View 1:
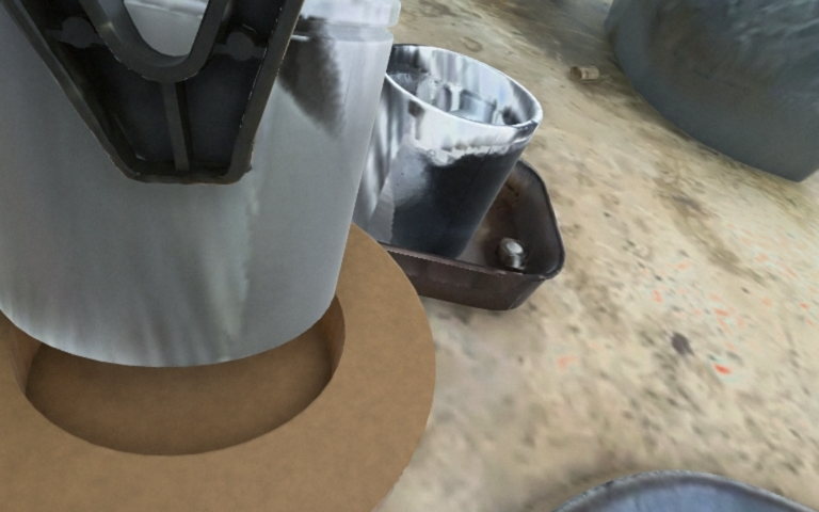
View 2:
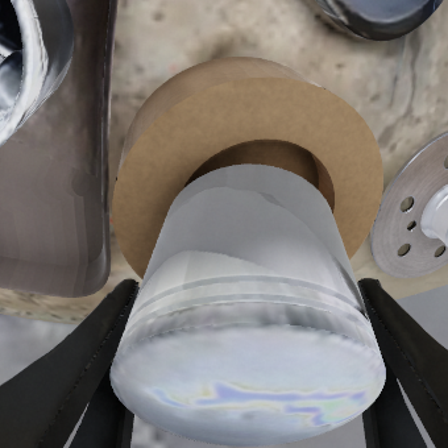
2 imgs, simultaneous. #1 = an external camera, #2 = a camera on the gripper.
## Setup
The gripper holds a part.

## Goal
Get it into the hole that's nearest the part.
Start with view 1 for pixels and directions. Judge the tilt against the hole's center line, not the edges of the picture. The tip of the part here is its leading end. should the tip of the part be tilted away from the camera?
yes
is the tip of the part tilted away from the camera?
no
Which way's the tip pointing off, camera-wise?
Toward the camera.
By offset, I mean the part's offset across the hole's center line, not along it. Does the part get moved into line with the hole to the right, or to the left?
right
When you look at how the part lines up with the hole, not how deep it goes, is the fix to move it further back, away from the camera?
No
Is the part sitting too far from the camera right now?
Yes
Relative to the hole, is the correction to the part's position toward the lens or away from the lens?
Toward the lens
